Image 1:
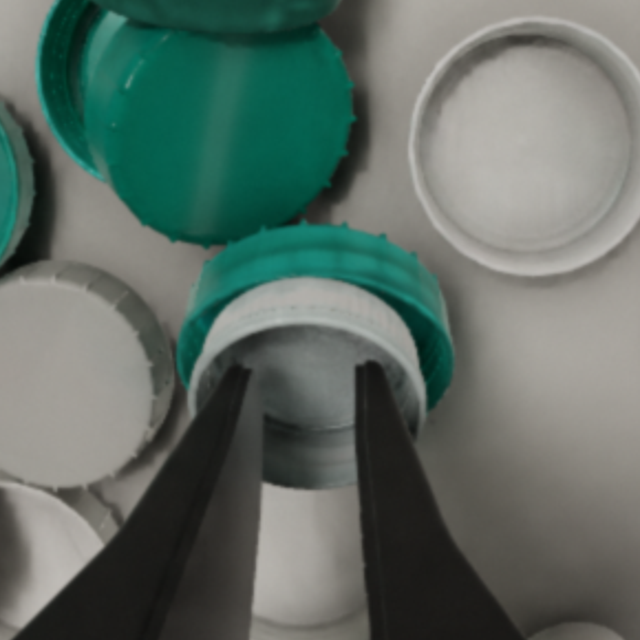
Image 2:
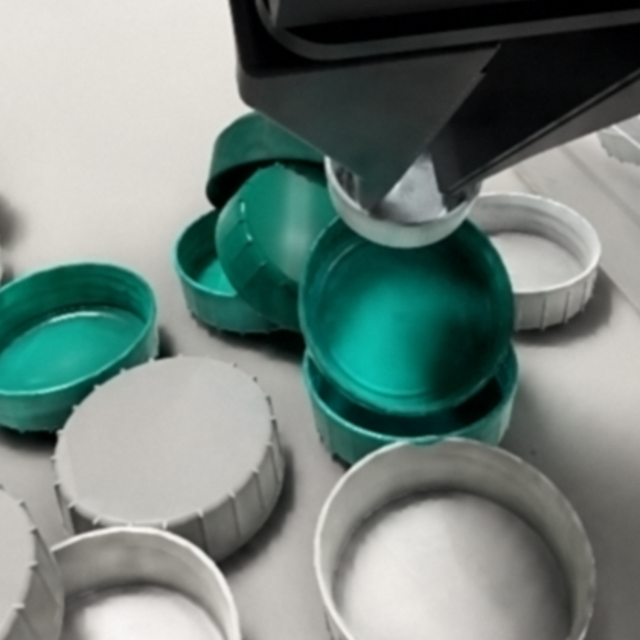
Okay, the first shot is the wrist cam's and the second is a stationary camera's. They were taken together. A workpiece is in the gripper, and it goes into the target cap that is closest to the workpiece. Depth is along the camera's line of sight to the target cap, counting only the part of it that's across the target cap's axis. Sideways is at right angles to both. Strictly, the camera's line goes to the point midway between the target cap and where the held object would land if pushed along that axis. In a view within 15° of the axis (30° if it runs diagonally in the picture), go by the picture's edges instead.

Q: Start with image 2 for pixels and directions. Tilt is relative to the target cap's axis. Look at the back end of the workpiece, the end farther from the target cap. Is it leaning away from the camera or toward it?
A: Away
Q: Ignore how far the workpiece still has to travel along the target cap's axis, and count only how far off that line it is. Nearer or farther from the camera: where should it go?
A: nearer
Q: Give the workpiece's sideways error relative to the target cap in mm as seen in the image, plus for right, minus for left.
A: -9.9 mm
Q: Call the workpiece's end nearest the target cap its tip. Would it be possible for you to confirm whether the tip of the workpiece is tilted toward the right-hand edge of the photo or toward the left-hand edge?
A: It is tilted toward the right-hand edge.
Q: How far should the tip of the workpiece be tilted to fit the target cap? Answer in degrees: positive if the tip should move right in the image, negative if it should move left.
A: -6.8°
